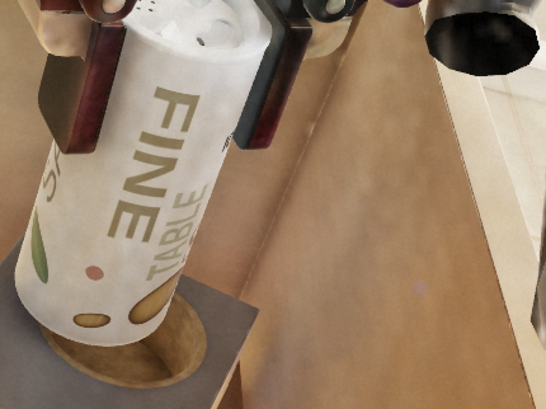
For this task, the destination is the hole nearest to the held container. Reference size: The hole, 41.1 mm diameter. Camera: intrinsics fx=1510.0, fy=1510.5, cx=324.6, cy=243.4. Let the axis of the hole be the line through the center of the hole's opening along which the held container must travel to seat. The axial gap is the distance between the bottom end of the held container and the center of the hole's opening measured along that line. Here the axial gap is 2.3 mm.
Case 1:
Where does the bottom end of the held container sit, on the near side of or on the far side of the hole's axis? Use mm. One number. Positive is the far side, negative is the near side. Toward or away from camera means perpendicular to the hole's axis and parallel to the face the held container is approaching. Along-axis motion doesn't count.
4.9

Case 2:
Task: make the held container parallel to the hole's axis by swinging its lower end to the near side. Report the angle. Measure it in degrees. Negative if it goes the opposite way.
1

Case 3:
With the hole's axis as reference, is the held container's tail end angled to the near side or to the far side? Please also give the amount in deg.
near side, 1 deg

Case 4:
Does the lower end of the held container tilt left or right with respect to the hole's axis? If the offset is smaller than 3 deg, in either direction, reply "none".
none

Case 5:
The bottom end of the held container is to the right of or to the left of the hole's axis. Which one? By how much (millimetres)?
left, 10.7 mm

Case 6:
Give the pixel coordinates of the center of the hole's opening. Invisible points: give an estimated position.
(123, 325)

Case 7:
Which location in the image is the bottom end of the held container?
(90, 294)

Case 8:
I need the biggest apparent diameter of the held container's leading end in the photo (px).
154 px

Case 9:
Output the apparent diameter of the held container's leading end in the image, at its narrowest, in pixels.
101 px

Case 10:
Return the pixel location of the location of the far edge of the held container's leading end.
(106, 248)

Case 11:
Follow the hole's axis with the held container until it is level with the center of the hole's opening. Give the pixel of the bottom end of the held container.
(88, 300)
